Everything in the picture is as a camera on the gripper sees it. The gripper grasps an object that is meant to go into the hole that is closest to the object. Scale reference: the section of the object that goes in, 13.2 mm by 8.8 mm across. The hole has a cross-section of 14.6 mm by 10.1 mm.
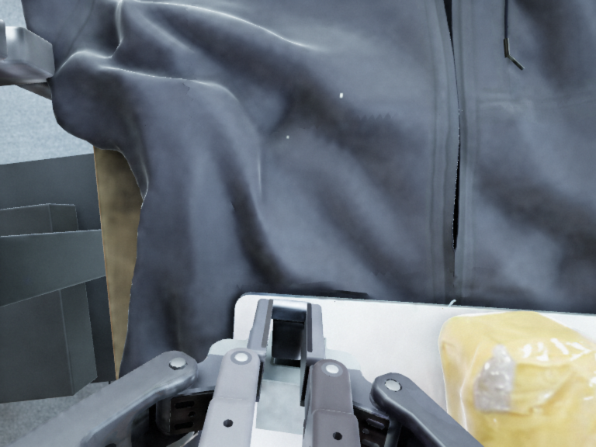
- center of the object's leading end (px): (286, 354)
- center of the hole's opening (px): (290, 358)
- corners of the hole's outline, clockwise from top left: (276, 348), (308, 352), (306, 368), (272, 364)
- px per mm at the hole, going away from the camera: 1.6
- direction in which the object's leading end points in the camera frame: [-0.08, 0.94, 0.34]
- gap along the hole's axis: 2.1 mm
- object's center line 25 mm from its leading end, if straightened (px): (290, 305)
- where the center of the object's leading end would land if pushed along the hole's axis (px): (286, 358)

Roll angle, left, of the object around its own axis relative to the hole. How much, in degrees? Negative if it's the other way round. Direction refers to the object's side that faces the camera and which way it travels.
-3

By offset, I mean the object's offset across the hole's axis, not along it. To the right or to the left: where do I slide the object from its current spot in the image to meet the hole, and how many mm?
To the right, 2.1 mm

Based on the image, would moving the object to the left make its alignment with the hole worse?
Yes

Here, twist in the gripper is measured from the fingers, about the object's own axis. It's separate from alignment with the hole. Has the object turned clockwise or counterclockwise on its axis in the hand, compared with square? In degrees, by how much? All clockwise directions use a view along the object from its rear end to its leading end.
clockwise, 1 degree
